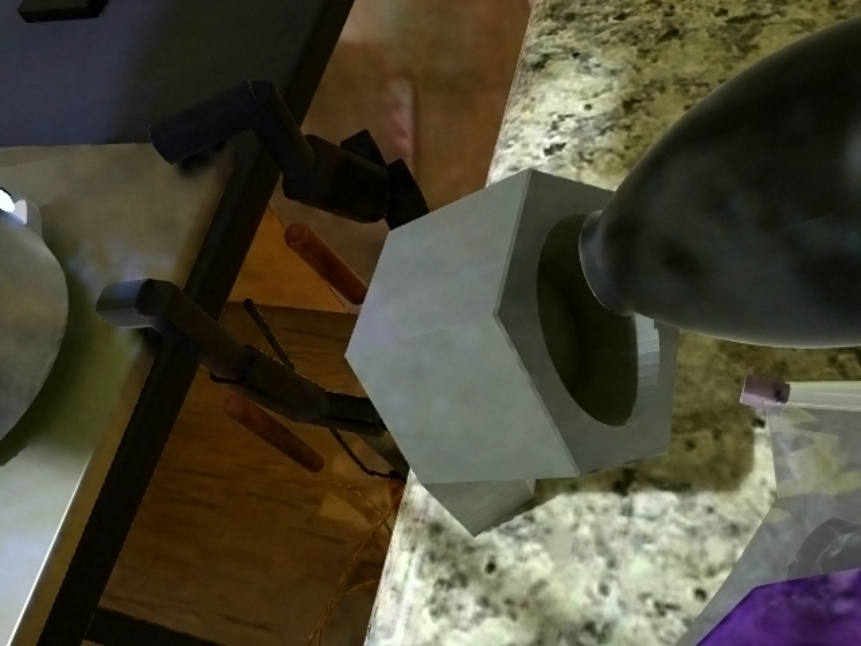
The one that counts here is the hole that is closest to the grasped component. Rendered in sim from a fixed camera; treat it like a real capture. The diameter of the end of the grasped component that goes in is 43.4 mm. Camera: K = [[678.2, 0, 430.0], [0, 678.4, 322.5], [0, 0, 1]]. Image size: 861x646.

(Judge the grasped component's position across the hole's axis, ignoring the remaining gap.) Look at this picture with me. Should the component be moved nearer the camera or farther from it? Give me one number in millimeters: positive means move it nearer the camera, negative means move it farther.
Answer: +3.0 mm
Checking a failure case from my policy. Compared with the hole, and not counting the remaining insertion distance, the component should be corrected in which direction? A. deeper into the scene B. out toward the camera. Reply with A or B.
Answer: B
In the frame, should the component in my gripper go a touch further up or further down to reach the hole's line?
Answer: down
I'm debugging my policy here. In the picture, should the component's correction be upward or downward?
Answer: Downward
